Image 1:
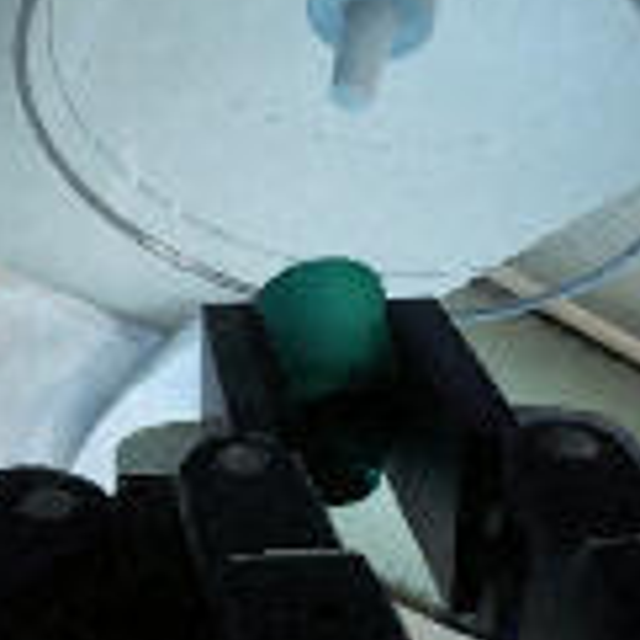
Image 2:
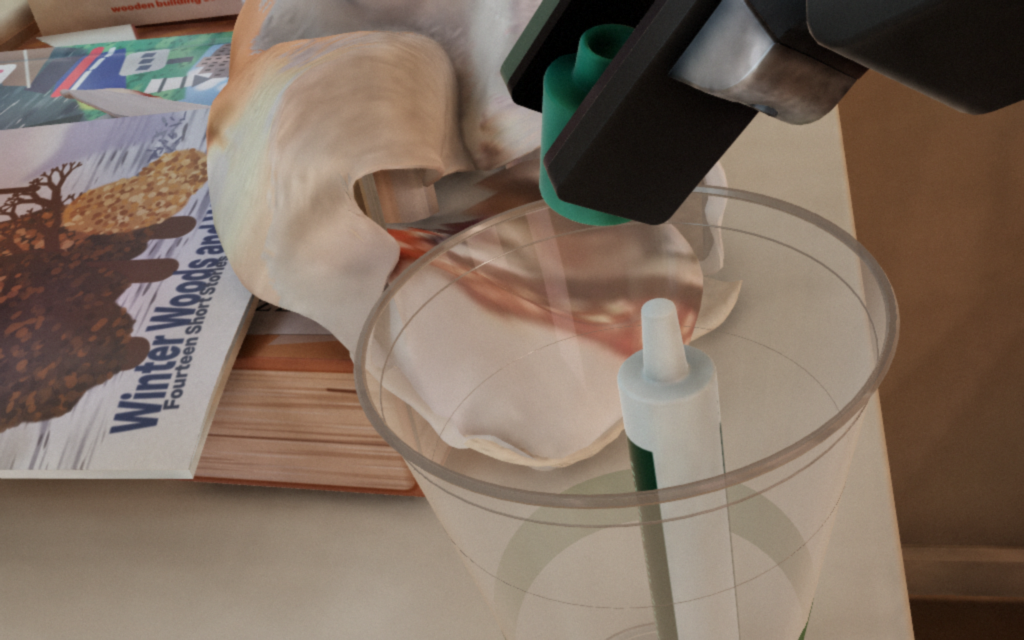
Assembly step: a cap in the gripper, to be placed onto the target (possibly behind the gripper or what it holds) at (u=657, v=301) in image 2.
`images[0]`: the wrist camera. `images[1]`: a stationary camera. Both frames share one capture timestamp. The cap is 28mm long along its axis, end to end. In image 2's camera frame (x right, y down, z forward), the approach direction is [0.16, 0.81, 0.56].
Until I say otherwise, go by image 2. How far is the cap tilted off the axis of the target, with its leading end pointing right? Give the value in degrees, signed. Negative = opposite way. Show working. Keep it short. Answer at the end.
Leading end at [596, 191]
20 mm back along its center line: [610, 87]
If it were straight, that would be at [581, 74]
The difference has a component of 27.9 px right
At about 6.79 px/mm, that's 27.9 / 6.79 = 4.1 mm
Its tail end leans asin(4.1 / 20) = 12° that way, so its leading end points left
Answer: -12
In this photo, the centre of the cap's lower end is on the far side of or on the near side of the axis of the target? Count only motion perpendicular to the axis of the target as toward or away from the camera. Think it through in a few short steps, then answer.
Image 2: leading end at [596, 191], target at [657, 301]
Image 1: leading end at [316, 299], target at [349, 104]
Let g be the gap along the axis, d the offset away from image 2's camera, and s the offset to the right in image 2
s ≈ -7.9 mm
In image 2 it looks 18.4 mm out along the axis: 0.83 g + 0.56 d + 0.01 s = 18.4
In image 1 it looks 1.4 mm across the axis (right is positive): -0.95 d + 0.3 s = 1.4
Solving: g = 24.9 mm, d = -4.0 mm
Answer: near side
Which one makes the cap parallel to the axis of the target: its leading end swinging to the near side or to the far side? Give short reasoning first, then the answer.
If it were straight, the cap would be seen about 62° from end-on
It's seen about 50° from end-on
Its tail end leans 62 - 50 = 12° to the near side, so its leading end points to the far side
Answer: near side
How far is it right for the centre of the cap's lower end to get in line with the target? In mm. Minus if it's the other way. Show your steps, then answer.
Leading end at [596, 191], target at [657, 301]
Gap along the axis ≈ 25.0 mm
Pushed straight on, it lands at [613, 319]
Its miss has a component of 45.7 px left
Scale that way ≈ 5.81 px/mm
Offset = 45.7 / 5.81 = 7.9 mm
Answer: 7.9
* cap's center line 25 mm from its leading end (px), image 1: [337, 467]
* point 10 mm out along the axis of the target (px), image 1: [335, 164]
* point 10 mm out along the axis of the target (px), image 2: [652, 252]
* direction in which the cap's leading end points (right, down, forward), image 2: [-0.05, 0.68, 0.73]
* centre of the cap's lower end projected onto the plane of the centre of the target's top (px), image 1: [349, 147]
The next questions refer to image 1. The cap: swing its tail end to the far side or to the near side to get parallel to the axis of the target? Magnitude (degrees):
far side, 8°
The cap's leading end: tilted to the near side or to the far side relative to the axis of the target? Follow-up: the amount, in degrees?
far side, 8°
